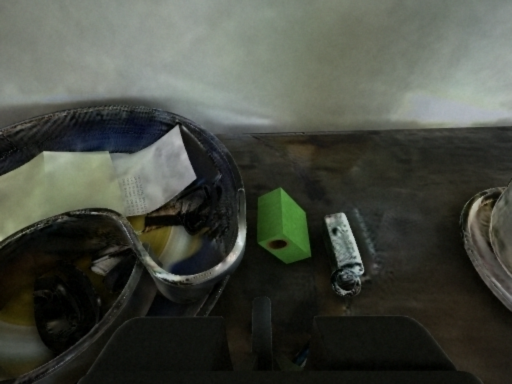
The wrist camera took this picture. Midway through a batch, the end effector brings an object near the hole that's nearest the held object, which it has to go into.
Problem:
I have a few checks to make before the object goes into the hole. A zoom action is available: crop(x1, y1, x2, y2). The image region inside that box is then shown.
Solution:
crop(120, 164, 340, 384)
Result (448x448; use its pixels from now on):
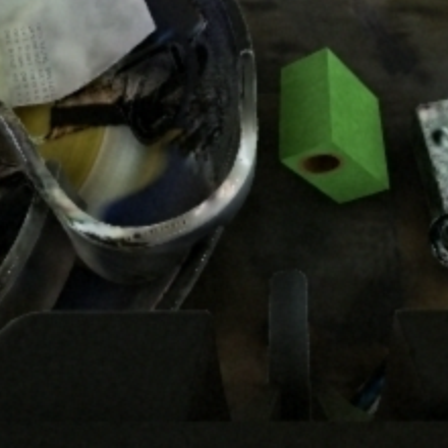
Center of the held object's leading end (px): (288, 273)
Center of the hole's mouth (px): (321, 164)
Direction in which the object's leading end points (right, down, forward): [0.01, -0.76, 0.64]
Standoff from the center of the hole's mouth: 39 mm
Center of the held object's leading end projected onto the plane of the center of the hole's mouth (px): (289, 165)
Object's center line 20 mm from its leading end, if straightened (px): (287, 344)
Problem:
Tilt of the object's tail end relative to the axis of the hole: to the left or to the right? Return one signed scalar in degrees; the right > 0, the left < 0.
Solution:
1
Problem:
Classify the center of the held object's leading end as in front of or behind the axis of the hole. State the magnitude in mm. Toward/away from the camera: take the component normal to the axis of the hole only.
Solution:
Behind, 1 mm
